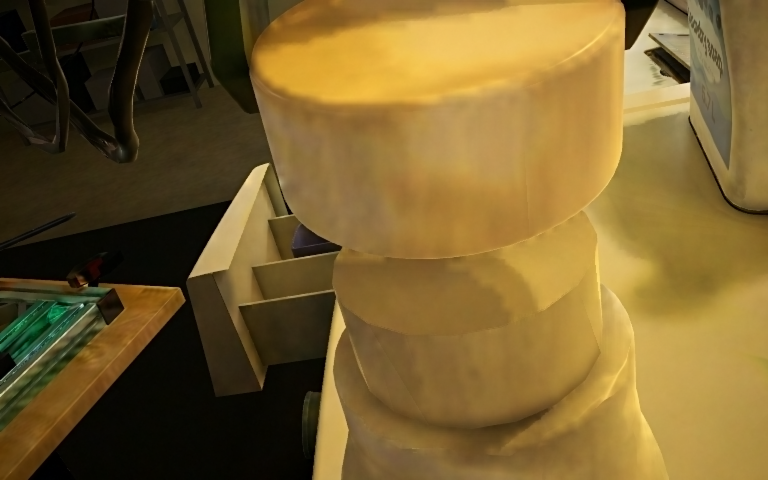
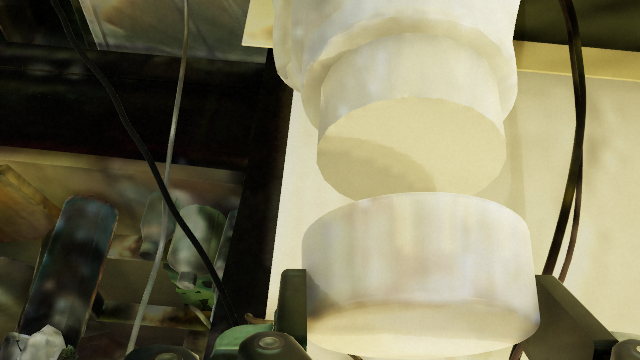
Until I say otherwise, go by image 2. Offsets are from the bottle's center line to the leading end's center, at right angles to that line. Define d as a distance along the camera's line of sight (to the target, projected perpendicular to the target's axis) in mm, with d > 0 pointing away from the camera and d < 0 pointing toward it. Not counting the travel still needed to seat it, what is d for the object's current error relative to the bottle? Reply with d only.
4.7
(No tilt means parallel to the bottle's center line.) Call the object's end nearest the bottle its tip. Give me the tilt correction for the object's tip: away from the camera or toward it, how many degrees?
Away from the camera, 7°
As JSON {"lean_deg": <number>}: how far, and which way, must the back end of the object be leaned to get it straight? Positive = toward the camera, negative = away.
{"lean_deg": 7}
